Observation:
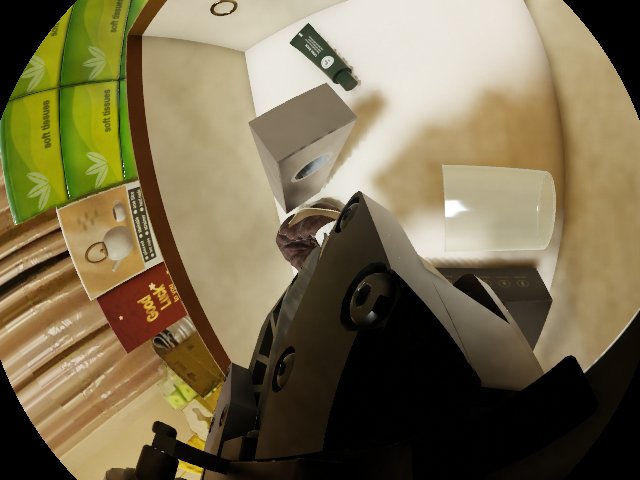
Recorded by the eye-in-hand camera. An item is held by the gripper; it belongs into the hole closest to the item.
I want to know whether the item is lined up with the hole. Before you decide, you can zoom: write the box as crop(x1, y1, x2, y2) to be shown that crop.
crop(250, 150, 380, 280)
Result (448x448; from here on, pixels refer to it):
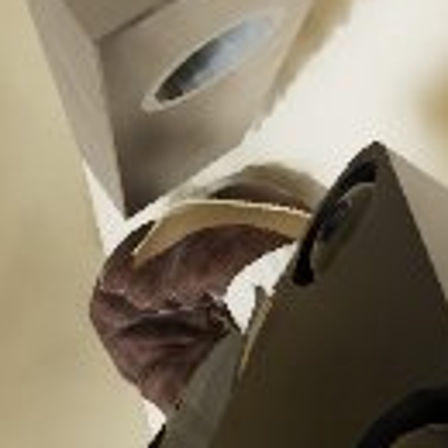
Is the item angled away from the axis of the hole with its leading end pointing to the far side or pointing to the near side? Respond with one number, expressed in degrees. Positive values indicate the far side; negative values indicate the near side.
26
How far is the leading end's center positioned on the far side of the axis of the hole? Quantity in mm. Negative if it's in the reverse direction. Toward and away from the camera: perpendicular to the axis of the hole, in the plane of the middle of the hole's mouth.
1.9
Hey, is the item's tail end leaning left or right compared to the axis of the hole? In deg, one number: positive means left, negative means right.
5
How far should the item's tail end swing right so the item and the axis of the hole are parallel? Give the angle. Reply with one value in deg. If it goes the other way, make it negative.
5
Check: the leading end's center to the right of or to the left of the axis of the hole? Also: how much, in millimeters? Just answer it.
Left, 9.4 mm
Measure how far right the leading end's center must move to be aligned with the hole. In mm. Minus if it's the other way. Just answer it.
9.4
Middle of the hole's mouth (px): (214, 59)
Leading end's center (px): (279, 276)
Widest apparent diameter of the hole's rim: 143 px
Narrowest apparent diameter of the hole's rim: 33 px
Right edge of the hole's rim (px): (273, 19)
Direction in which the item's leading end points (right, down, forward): [-0.41, -0.82, 0.39]
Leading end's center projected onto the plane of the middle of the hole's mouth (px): (157, 104)
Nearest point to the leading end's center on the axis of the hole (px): (339, 235)
